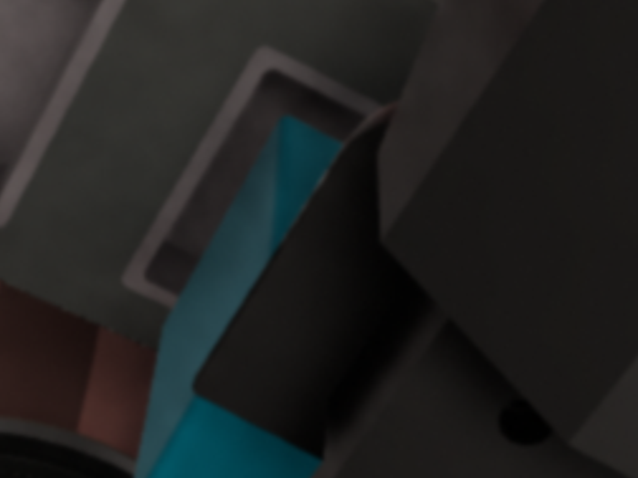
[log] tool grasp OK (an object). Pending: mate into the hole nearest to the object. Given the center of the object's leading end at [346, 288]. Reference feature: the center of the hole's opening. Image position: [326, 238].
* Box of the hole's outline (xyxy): [128, 66, 531, 388]
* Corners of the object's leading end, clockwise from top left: [285, 109], [555, 253], [401, 450], [149, 322]
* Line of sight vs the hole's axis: 37°
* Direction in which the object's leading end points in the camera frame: [0.09, -0.36, 0.93]
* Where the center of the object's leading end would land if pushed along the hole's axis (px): [341, 250]
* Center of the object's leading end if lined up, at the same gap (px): [330, 277]
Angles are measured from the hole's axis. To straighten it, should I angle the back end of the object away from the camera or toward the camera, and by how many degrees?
Away from the camera, 6 degrees
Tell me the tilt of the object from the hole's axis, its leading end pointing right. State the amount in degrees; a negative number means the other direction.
3
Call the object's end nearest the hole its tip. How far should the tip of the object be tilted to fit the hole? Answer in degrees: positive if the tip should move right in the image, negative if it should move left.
-3°
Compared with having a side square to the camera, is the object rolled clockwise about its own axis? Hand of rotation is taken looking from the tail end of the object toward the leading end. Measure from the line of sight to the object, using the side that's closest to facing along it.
Yes
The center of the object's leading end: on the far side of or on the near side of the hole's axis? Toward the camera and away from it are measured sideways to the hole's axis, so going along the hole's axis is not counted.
Far side
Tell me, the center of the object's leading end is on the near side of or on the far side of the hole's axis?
Far side
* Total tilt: 7°
